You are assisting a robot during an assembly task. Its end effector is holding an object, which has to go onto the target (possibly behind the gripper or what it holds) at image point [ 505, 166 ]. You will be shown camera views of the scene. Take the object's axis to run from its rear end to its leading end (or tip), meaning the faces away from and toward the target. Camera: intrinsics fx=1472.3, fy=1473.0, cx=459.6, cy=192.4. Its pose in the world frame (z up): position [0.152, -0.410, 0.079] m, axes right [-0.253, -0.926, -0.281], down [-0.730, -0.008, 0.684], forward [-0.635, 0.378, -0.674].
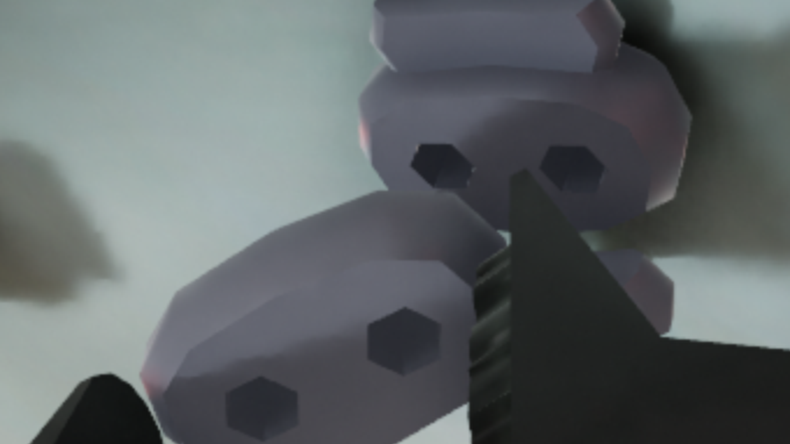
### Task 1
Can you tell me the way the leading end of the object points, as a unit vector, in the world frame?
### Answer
[-0.17, 0.39, -0.91]
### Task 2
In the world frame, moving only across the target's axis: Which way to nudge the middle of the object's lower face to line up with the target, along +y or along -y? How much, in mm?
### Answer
6 mm -y
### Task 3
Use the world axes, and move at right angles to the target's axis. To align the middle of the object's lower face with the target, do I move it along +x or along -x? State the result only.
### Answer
-x
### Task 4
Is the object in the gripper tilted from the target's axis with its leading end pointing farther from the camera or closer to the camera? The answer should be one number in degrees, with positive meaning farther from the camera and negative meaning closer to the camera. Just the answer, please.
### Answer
21.2
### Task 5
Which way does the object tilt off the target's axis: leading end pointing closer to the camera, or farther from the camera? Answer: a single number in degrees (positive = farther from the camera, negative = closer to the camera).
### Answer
21.2
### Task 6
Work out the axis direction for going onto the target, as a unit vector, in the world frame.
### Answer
[0.00, 0.00, -1.00]
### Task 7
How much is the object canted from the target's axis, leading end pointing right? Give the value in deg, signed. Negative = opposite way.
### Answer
-13.9
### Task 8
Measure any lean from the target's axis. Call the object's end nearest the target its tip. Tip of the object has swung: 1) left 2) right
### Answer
1
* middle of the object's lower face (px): (334, 302)
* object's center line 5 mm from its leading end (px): (333, 352)
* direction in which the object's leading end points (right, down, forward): [-0.06, -0.50, 0.87]
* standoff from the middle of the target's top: 14 mm
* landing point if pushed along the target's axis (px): (407, 144)
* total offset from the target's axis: 7 mm
